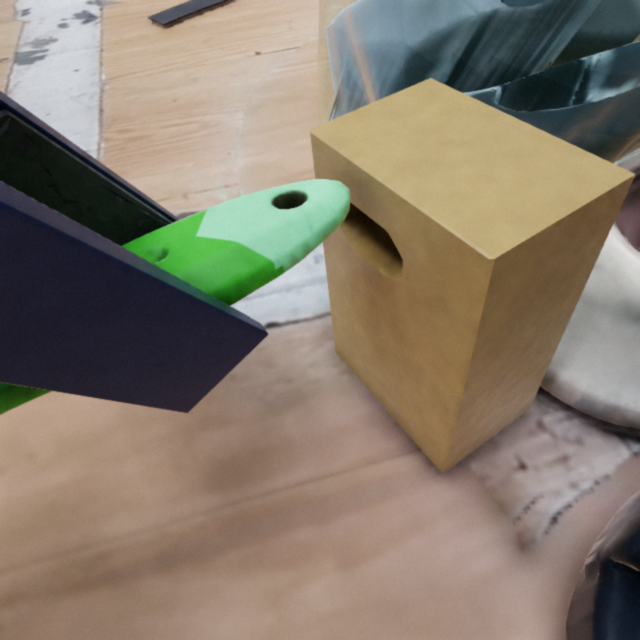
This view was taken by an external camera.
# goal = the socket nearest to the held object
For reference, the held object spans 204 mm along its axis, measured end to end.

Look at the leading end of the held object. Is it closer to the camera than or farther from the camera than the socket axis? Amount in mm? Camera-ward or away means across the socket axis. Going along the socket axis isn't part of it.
10.0 mm closer

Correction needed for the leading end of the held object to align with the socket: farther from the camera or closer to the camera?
Farther

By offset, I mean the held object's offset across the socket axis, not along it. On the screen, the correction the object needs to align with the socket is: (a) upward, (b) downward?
(b) downward

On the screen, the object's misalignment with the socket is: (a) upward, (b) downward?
(a) upward
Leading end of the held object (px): (345, 191)
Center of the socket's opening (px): (368, 240)
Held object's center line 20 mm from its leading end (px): (277, 224)
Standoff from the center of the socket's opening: 4.8 mm
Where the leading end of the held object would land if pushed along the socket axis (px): (360, 183)
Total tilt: 1°
